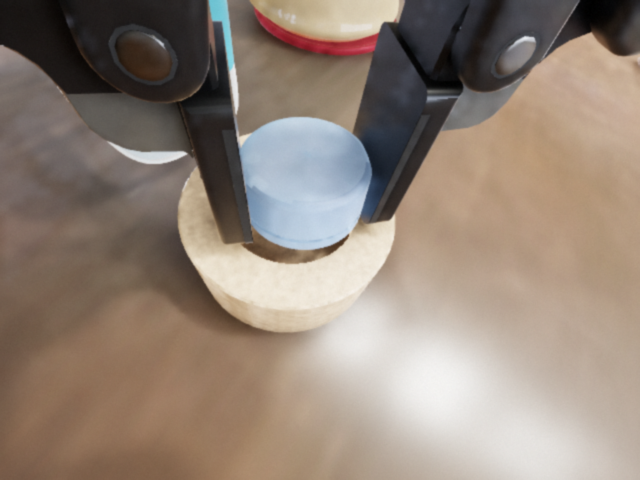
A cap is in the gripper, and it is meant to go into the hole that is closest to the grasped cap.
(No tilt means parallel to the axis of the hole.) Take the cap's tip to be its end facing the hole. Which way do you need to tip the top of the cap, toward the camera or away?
toward
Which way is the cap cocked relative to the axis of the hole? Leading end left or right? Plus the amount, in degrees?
2° right
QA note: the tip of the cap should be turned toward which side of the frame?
Left
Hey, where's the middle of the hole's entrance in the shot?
(291, 203)
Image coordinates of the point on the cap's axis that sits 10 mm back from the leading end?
(305, 174)
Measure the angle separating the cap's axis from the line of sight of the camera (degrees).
41
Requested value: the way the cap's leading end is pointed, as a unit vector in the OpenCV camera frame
[-0.09, 0.54, 0.83]
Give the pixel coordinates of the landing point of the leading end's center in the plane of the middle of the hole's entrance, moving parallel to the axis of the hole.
(302, 206)
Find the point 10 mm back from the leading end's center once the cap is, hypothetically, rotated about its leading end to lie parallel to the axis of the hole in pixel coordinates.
(306, 176)
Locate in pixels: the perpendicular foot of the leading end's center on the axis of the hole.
(292, 198)
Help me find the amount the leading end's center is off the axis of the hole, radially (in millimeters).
3
